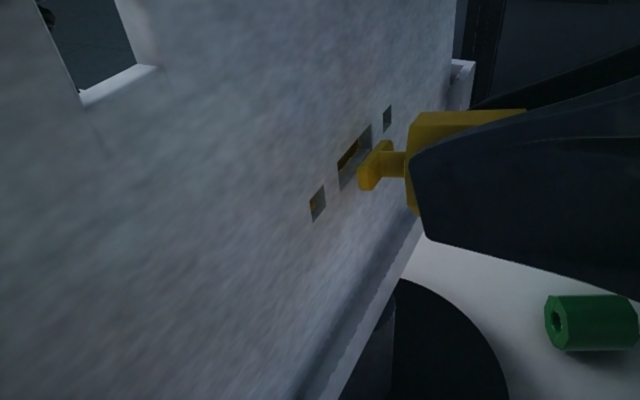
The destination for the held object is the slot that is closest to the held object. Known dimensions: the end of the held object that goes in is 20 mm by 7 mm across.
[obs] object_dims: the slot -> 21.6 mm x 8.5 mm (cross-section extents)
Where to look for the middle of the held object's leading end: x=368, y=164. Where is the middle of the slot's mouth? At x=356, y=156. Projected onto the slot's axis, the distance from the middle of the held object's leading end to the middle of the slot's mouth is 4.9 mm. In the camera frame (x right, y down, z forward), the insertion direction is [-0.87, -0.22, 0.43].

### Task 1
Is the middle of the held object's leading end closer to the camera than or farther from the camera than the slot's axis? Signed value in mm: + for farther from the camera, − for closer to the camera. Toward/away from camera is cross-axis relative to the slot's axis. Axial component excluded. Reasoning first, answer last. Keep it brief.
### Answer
Leading end at x=368, y=164, slot at x=356, y=156
Gap along the axis ≈ 4.9 mm
Pushed straight in, it lands at x=352, y=160
Its miss has a component of 3.2 px closer to the camera
Scale that way ≈ 1.36 px/mm
Offset = 3.2 / 1.36 = 2.4 mm
So: -2.4
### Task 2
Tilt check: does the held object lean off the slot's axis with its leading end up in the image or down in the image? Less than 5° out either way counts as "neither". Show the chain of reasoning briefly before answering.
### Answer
Leading end at x=368, y=164
10 mm back along its center line: x=404, y=164
If it were straight, that would be at x=403, y=171
The difference has a component of 6.4 px up in the image
At about 3.81 px/mm, that's 6.4 / 3.81 = 1.7 mm
Its rear end leans asin(1.7 / 10) = 10° that way, so its leading end points down in the image
So: down
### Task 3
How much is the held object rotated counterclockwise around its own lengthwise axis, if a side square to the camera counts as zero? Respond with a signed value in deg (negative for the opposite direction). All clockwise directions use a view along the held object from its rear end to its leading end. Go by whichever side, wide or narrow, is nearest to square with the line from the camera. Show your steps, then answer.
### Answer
Across its leading end, its midline runs from x=367, y=152 to x=370, y=175
Square to the camera, that would run from x=369, y=151 to x=368, y=176
So it's rolled about 25° counterclockwise
So: 25
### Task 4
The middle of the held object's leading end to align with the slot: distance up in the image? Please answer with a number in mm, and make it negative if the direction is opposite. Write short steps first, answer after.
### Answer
Leading end at x=368, y=164, slot at x=356, y=156
Gap along the axis ≈ 4.9 mm
Pushed straight in, it lands at x=352, y=160
Its miss has a component of 5.3 px down in the image
Scale that way ≈ 3.58 px/mm
Offset = 5.3 / 3.58 = 1.5 mm
So: 1.5
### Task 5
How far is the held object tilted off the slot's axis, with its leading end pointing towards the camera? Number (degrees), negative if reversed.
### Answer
0
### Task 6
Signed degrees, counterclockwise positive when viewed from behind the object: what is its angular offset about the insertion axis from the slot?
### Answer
-8
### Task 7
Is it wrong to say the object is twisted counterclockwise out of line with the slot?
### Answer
Yes
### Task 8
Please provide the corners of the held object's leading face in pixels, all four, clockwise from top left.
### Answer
x=379, y=138, x=381, y=160, x=357, y=192, x=353, y=167
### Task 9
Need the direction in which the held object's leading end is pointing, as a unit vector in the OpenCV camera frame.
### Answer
[-0.89, -0.06, 0.45]
